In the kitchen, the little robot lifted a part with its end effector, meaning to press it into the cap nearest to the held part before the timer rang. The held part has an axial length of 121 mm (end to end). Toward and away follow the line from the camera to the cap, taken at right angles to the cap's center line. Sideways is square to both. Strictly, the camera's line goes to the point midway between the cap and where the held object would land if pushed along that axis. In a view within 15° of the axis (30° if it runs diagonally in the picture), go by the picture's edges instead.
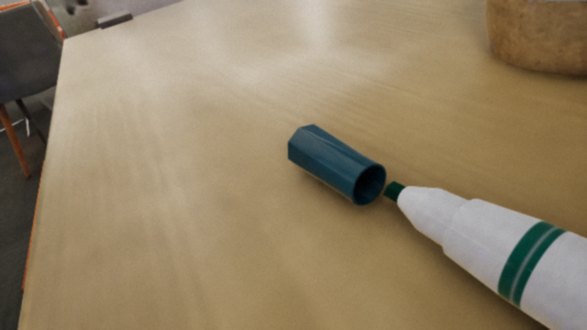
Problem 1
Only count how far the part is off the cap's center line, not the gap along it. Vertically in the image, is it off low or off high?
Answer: High

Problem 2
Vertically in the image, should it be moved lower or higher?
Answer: Lower

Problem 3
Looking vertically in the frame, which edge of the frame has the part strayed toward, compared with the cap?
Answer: The top edge

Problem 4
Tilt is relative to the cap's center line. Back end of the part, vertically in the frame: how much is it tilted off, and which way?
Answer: 2.4°, up

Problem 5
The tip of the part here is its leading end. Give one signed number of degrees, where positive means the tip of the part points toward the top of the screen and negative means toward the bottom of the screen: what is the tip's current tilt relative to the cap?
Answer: -2.4

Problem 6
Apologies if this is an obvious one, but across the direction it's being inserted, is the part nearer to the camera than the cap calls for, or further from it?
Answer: nearer

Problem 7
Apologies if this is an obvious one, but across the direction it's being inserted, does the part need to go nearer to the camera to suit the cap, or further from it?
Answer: further

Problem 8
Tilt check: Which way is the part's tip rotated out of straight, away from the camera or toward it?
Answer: The tip is rotated 2.3° away from the camera.

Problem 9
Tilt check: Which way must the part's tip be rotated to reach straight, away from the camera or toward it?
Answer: The tip must be rotated 2.3° toward the camera.

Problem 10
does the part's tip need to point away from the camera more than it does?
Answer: no
